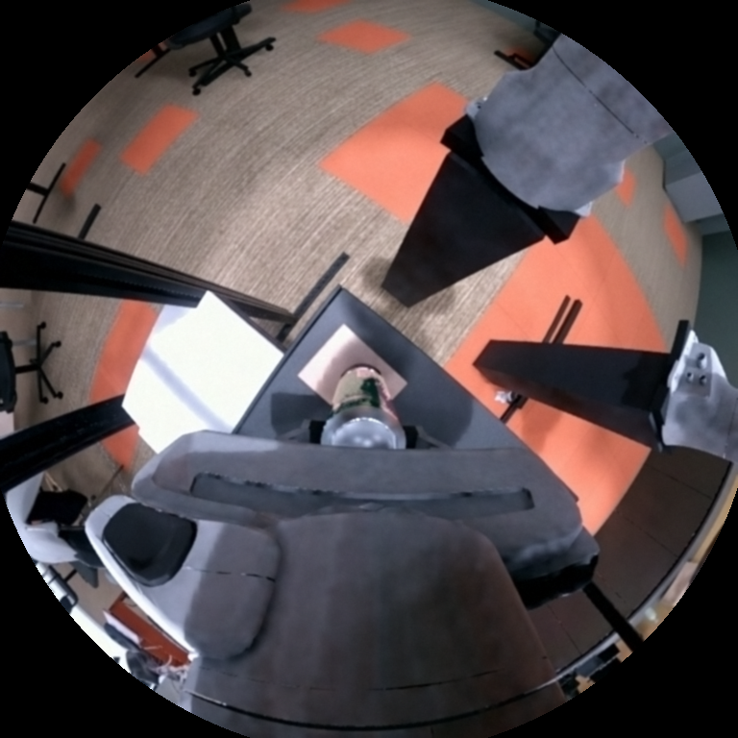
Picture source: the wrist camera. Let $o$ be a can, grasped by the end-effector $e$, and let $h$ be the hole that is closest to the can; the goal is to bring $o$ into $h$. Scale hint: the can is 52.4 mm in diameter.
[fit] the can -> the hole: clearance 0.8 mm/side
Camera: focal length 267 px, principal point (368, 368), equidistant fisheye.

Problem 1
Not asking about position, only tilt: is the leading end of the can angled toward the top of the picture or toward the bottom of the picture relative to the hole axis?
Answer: up
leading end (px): (361, 391)
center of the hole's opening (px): (361, 386)
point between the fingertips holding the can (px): (362, 431)
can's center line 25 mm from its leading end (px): (362, 398)
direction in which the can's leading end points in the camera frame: [-0.03, -0.18, 0.98]
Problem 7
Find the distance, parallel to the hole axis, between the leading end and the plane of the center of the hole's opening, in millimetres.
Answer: Hard to tell when looking along the axis: about 0 to 30 mm. A look from the side would help.
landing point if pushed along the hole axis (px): (361, 386)
